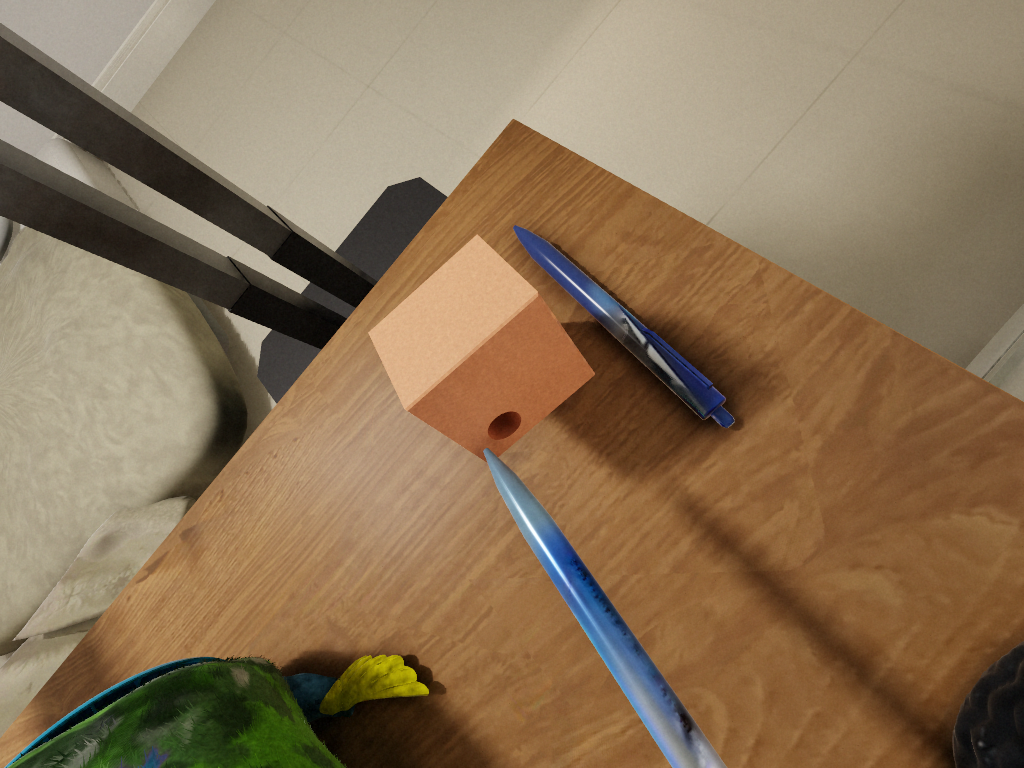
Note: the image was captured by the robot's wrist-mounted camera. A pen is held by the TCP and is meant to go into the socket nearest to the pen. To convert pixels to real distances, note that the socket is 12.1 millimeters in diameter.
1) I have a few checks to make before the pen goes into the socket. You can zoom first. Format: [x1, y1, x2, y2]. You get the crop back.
[430, 370, 590, 530]
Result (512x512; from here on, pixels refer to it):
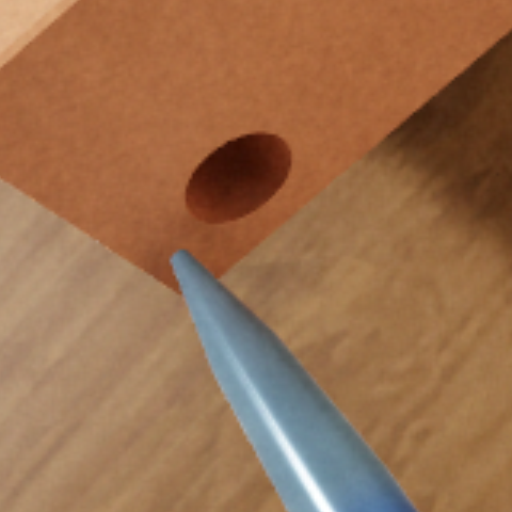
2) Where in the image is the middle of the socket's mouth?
(239, 178)
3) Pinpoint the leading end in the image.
(179, 256)
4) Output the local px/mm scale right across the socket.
9.9
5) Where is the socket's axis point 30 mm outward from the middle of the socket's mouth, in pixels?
(391, 404)
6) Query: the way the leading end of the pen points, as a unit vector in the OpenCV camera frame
[-0.53, -0.66, 0.54]
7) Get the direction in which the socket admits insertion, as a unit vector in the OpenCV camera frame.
[-0.46, -0.60, 0.66]
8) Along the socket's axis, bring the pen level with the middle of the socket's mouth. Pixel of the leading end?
(168, 237)
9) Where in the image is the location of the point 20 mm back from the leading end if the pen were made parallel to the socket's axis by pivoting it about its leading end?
(270, 408)
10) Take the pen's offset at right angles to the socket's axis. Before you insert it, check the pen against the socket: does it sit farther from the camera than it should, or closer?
Farther
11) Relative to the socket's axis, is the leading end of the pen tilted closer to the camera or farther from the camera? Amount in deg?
8 degrees closer
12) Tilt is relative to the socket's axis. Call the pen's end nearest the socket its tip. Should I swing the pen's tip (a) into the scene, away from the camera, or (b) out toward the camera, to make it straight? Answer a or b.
a
